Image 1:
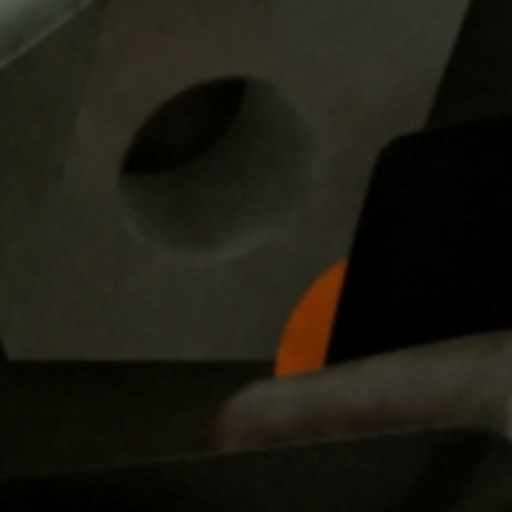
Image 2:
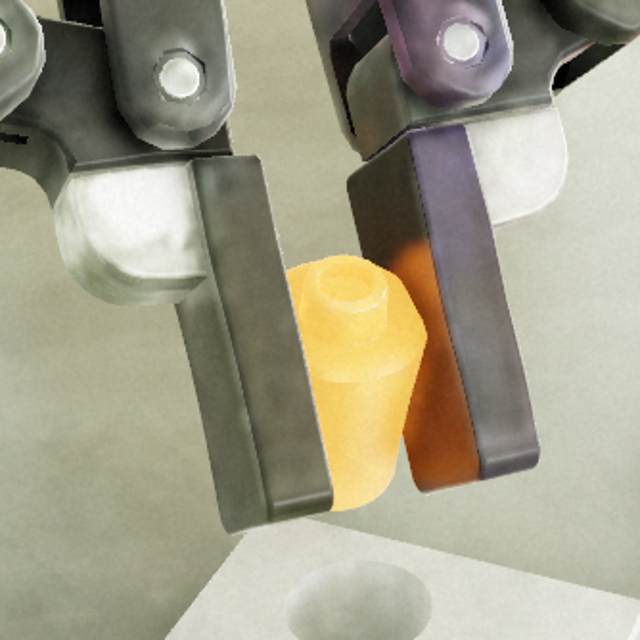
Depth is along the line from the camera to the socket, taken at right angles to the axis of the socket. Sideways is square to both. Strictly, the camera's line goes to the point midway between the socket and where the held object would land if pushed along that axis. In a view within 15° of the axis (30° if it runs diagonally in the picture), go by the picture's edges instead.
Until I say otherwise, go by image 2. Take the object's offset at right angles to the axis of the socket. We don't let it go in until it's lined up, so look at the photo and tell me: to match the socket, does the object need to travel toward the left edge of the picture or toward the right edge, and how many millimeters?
Toward the right edge, 3 mm

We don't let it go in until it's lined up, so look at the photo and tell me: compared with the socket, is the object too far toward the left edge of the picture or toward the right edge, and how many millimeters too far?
Toward the left edge, 3 mm

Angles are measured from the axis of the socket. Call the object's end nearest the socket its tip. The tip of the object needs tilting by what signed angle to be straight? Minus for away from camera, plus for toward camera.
+14°

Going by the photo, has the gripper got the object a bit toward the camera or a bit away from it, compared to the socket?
A bit toward the camera, 2 mm.

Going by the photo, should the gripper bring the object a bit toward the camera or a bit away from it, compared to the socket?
A bit away from the camera, 2 mm.

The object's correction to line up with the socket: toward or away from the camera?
Away

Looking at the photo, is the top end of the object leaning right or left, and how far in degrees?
Right, 6°
